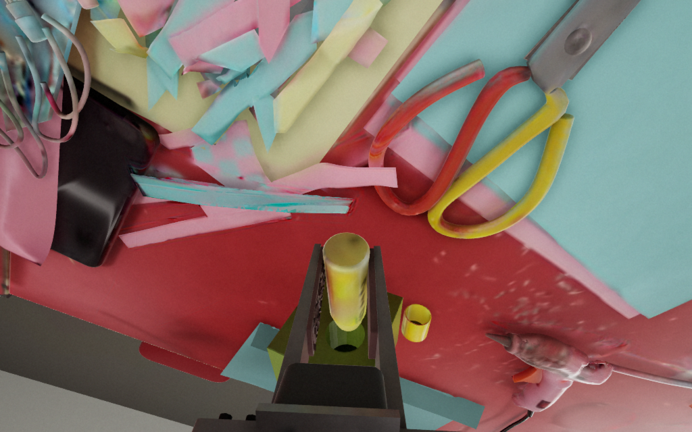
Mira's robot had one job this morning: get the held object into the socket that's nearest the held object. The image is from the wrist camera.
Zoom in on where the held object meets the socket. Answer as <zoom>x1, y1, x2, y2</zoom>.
<zoom>230, 210, 450, 430</zoom>
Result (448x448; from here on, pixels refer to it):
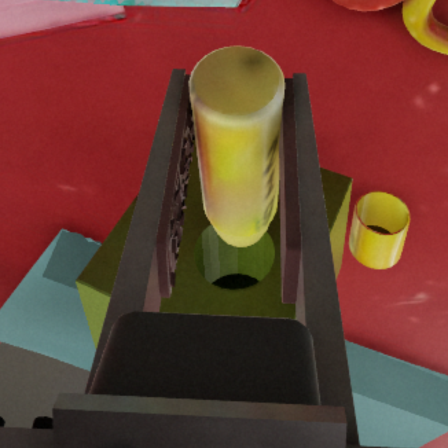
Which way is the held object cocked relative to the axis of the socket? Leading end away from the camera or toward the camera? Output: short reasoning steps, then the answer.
Leading end at (241, 222)
50 mm back along its center line: (238, 146)
If it were straight, that would be at (238, 119)
The difference has a component of 24.9 px toward the camera
At about 2.53 px/mm, that's 24.9 / 2.53 = 9.8 mm
Its tail end leans asin(9.8 / 50) = 11° that way, so its leading end points away from the camera
=> Away
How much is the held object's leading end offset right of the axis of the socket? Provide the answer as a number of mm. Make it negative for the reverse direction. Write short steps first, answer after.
Leading end at (241, 222), socket at (234, 251)
Gap along the axis ≈ 10.1 mm
Pushed straight in, it lands at (241, 240)
Its miss has a component of 7.6 px right
Scale that way ≈ 2.85 px/mm
Offset = 7.6 / 2.85 = 2.7 mm
=> 2.7
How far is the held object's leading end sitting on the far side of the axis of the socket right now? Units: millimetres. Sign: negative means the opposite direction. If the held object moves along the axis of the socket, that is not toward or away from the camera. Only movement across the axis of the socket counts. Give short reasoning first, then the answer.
Leading end at (241, 222), socket at (234, 251)
Gap along the axis ≈ 10.1 mm
Pushed straight in, it lands at (241, 240)
Its miss has a component of 11.3 px away from the camera
Scale that way ≈ 2.52 px/mm
Offset = 11.3 / 2.52 = 4.5 mm
=> 4.5
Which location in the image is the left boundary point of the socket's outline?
(193, 253)
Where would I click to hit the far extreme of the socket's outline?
(233, 217)
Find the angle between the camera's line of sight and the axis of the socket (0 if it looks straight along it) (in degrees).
33°
